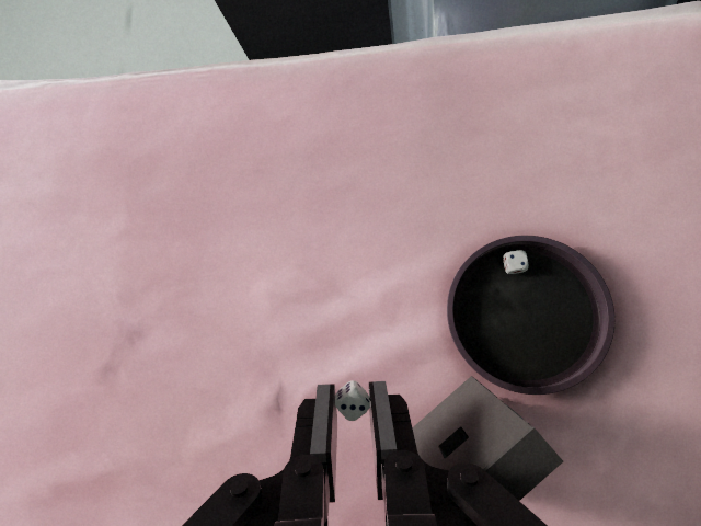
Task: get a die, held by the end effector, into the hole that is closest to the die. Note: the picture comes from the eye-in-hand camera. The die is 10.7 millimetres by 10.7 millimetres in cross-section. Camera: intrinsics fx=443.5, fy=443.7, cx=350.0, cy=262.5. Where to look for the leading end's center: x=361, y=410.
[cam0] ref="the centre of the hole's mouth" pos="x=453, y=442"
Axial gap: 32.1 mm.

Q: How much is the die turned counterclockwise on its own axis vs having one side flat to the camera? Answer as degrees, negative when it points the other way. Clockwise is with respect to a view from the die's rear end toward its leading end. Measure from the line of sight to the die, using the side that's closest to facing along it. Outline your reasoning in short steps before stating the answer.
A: Across its leading end, its midline runs from x=350, y=418 to x=371, y=402
Square to the camera, that would run from x=351, y=419 to x=370, y=400
So it's rolled about 18° clockwise
Final answer: -18
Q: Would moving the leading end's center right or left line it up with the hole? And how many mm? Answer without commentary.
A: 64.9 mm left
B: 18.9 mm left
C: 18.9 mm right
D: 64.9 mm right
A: C
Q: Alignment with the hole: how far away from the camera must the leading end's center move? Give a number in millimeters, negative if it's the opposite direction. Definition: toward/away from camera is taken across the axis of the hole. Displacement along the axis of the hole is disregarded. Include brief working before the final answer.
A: Leading end at x=361, y=410, hole at x=453, y=442
Gap along the axis ≈ 32.1 mm
Pushed straight in, it lands at x=414, y=471
Its miss has a component of 5.9 px away from the camera
Scale that way ≈ 1.11 px/mm
Offset = 5.9 / 1.11 = 5.3 mm
Final answer: -5.3
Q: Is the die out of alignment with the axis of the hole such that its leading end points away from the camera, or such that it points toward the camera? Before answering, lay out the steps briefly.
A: If it were straight, the die would be seen about 76° from end-on
It's seen about 67° from end-on
Its rear end leans 76 - 67 = 9° toward the camera, so its leading end points away from the camera
Final answer: away
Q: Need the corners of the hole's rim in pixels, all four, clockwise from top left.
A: x=438, y=446, x=460, y=426, x=469, y=437, x=444, y=459
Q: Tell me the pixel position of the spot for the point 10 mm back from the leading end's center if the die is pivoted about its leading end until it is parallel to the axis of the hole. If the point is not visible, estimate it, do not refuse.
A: x=344, y=390
